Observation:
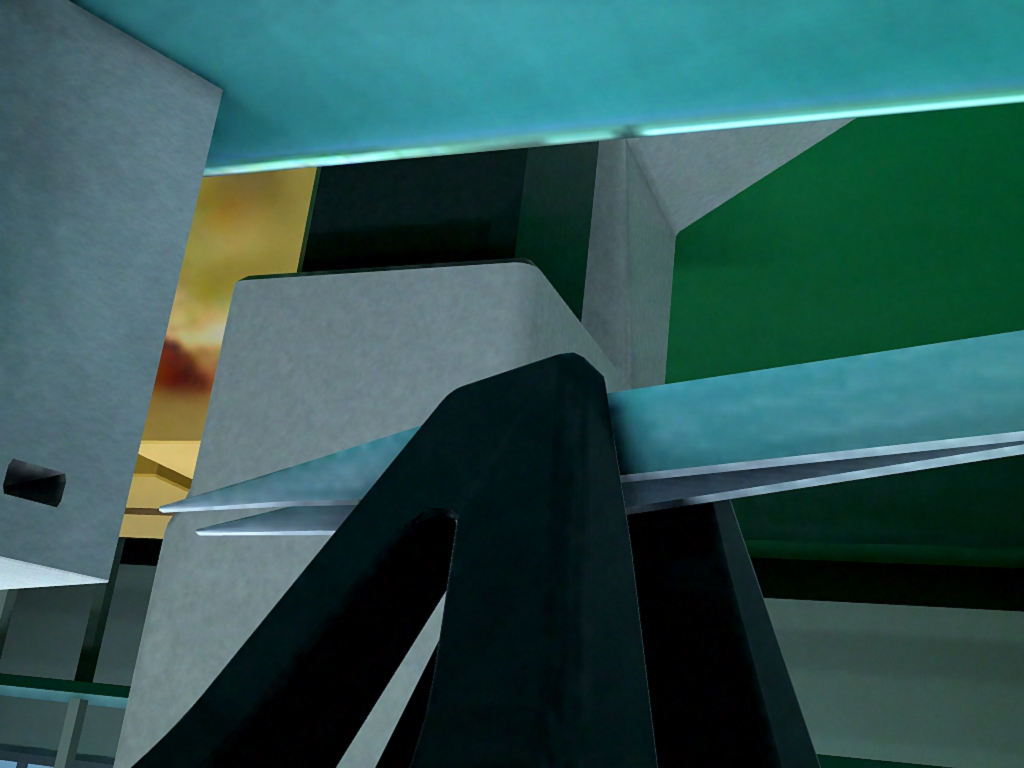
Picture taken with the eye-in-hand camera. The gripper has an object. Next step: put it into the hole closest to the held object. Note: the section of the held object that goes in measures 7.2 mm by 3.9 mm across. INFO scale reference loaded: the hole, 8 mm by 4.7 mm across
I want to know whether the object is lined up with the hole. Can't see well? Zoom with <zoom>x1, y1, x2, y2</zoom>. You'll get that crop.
<zoom>0, 300, 430, 730</zoom>
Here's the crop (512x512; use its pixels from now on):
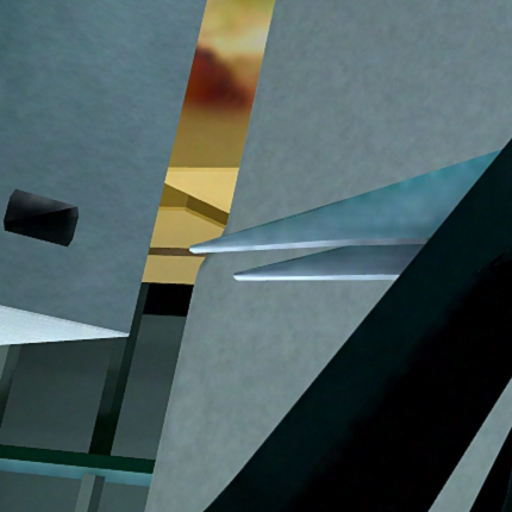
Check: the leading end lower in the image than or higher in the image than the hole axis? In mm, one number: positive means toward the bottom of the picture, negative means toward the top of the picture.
7
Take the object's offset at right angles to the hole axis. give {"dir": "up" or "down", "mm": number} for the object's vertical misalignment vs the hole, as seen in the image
{"dir": "down", "mm": 7}
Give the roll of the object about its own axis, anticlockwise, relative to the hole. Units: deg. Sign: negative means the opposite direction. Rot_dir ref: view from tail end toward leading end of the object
-16
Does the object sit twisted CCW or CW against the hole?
It sits twisted 16° CW.
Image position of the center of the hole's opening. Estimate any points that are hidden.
(41, 218)
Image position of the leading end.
(215, 262)
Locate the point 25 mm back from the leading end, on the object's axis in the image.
(376, 237)
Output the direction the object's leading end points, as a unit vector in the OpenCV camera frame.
[-0.72, 0.16, 0.67]
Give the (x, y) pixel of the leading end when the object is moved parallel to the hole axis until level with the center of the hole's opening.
(51, 284)
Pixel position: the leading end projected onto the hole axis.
(203, 185)
